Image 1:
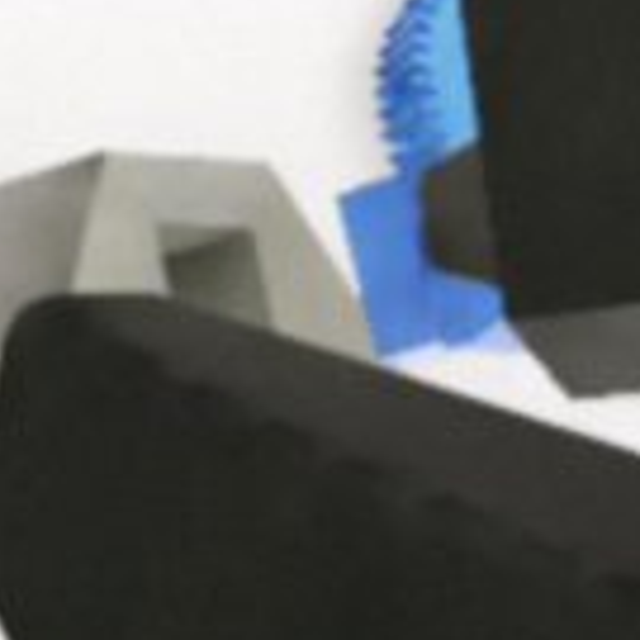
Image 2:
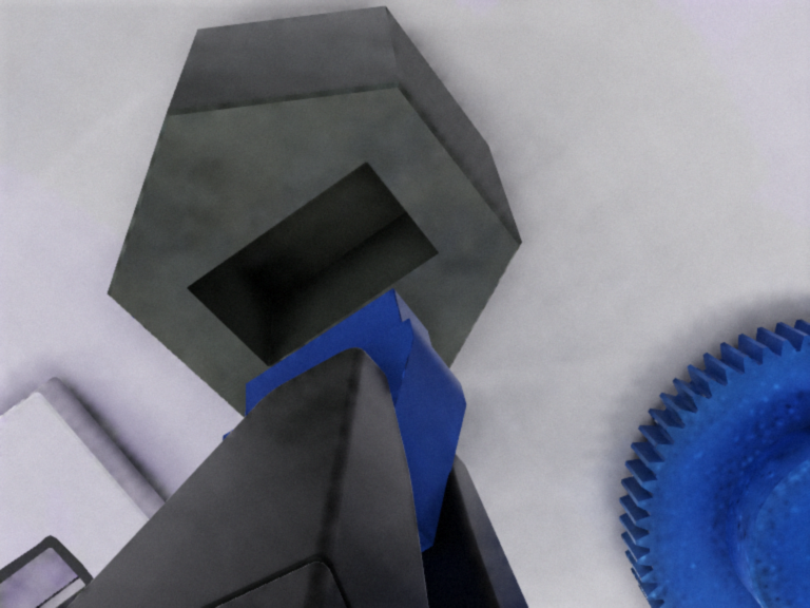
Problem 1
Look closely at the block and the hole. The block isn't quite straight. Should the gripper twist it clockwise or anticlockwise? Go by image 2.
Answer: anticlockwise

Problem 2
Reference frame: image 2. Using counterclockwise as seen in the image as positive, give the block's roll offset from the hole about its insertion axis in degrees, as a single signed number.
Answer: -2

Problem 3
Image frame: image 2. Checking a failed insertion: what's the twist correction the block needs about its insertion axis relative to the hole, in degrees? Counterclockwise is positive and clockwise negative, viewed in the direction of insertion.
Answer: 2°

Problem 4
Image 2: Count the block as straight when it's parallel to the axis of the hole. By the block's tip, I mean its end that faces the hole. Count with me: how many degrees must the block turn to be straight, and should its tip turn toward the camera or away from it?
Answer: 2 degrees, toward the camera.

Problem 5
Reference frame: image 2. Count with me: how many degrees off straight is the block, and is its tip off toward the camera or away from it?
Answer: 2 degrees, away from the camera.

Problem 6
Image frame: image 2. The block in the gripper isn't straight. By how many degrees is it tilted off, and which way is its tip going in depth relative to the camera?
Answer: 2°, tip away from the camera

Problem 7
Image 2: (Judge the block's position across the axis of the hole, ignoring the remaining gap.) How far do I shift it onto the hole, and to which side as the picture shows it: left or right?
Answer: 2.5 mm to the left

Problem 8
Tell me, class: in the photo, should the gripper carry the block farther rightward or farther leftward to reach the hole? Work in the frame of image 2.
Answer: It should carry it farther leftward.

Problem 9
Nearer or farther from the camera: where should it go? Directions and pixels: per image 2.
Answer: farther

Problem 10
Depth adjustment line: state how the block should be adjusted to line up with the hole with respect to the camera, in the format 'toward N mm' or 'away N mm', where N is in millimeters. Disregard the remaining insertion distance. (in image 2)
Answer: away 1.1 mm

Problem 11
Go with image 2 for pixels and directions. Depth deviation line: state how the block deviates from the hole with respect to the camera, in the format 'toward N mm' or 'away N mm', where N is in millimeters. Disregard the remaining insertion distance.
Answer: toward 1.1 mm

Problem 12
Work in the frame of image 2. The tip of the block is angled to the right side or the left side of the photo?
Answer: It is angled to the left side.

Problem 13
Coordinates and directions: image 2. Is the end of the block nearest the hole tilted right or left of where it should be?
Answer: left
